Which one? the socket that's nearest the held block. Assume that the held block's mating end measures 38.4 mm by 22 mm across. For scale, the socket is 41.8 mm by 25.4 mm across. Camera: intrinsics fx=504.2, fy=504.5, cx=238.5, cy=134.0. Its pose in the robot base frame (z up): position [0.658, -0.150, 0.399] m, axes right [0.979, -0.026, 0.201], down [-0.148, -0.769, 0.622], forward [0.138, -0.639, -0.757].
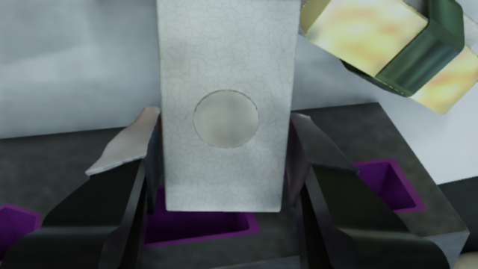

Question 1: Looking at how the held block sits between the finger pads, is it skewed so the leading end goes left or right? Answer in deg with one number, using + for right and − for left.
1
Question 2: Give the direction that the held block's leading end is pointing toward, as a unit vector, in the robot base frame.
[-0.09, -0.98, 0.15]
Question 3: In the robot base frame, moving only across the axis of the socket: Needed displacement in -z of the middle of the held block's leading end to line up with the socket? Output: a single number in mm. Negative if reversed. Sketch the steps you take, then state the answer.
Move right ≈ -13.3 mm, along [0.99, -0.05, 0.13]
Move away from the camera ≈ 0.9 mm, along [0.13, -0.01, -0.99]
z: -13.3 × 0.13 + 0.9 × -0.99 = -2.6 mm
Final answer: 2.6
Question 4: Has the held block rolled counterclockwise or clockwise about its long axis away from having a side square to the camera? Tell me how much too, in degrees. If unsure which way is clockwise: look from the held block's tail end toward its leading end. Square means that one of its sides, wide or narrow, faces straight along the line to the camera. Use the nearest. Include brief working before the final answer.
Across its leading end, its midline runs from (168, 192) to (277, 193)
Square to the camera, that would run from (168, 191) to (277, 194)
So it's rolled about 1° counterclockwise
Final answer: 1° counterclockwise
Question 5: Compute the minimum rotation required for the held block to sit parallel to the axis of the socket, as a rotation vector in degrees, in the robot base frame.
[9, 0, 2]
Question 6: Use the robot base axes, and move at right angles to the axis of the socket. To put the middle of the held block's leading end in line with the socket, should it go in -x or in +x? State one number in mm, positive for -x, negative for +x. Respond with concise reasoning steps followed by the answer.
Move right ≈ -13.3 mm, along [0.99, -0.05, 0.13]
Move away from the camera ≈ 0.9 mm, along [0.13, -0.01, -0.99]
x: -13.3 × 0.99 + 0.9 × 0.13 = -13.0 mm
Final answer: 13.0
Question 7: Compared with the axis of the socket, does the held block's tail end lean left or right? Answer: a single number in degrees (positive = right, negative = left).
1
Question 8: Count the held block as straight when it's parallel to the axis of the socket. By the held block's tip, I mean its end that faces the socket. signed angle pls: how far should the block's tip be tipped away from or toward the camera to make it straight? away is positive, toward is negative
+9°
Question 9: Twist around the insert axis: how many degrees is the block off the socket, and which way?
10°, clockwise
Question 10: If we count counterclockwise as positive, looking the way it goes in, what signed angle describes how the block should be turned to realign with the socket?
10°
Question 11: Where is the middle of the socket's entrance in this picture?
(186, 210)
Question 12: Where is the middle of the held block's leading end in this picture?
(223, 193)
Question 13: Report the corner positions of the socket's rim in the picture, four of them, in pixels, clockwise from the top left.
(126, 192), (236, 179), (250, 229), (128, 246)
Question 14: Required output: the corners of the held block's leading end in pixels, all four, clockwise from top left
(171, 174), (275, 175), (280, 213), (165, 212)
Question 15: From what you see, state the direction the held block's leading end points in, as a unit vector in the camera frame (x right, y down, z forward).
[-0.04, 0.86, 0.50]
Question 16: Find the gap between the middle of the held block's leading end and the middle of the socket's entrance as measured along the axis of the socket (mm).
9.4
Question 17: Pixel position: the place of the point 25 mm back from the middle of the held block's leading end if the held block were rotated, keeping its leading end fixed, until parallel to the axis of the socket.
(224, 138)
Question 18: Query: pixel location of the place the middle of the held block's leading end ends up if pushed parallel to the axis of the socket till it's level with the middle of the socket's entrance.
(223, 211)
